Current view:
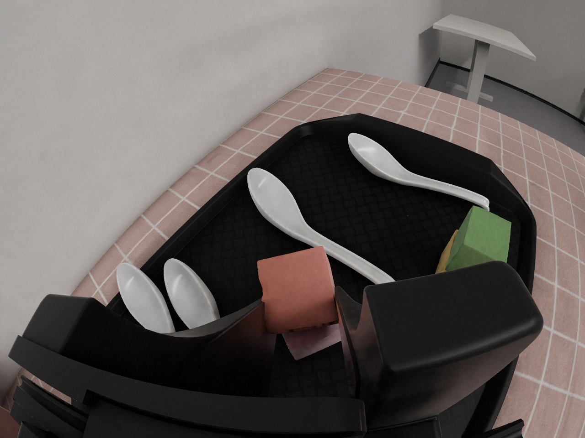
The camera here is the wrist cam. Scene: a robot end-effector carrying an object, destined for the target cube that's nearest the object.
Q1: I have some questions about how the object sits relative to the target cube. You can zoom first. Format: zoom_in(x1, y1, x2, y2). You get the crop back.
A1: zoom_in(230, 220, 410, 400)
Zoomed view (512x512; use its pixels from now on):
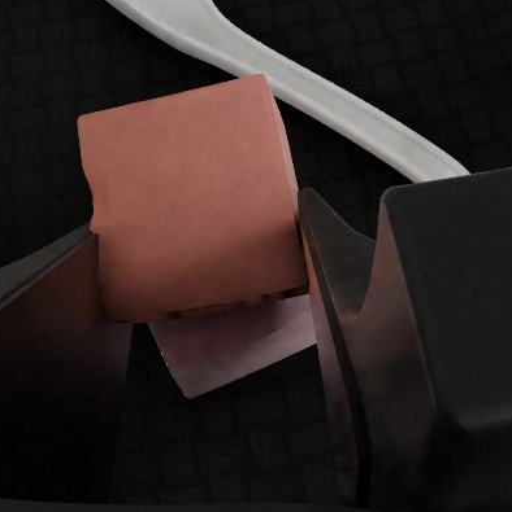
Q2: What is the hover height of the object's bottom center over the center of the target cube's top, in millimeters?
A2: 6.7 mm
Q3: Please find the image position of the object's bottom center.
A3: (219, 221)
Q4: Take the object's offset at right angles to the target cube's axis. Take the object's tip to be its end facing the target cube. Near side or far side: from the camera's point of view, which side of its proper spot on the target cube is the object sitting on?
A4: Far side
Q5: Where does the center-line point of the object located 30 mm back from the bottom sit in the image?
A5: (185, 199)
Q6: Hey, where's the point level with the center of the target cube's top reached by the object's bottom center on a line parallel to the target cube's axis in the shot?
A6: (222, 232)
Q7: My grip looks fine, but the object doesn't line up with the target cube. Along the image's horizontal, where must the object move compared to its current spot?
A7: To the left of it.
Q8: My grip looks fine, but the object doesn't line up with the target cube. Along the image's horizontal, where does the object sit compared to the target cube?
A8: To the right of it.
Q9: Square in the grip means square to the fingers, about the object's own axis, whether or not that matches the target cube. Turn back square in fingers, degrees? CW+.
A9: +6°
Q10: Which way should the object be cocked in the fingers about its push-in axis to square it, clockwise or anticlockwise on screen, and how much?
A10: clockwise, 6°
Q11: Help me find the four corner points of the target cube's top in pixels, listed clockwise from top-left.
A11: (108, 236), (255, 172), (328, 307), (168, 379)
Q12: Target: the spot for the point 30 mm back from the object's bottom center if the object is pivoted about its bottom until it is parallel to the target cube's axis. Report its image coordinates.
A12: (205, 156)
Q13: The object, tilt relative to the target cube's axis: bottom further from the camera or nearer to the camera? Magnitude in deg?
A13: further, 12°
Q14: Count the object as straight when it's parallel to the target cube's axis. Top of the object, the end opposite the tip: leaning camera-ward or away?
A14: Camera-ward
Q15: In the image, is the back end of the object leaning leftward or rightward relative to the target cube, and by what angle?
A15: Leftward, 9°
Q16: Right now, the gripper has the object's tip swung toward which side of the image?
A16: Right
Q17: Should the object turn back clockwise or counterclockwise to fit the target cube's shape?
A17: counterclockwise
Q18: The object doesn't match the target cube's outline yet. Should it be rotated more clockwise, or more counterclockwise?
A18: It should be rotated more counterclockwise.
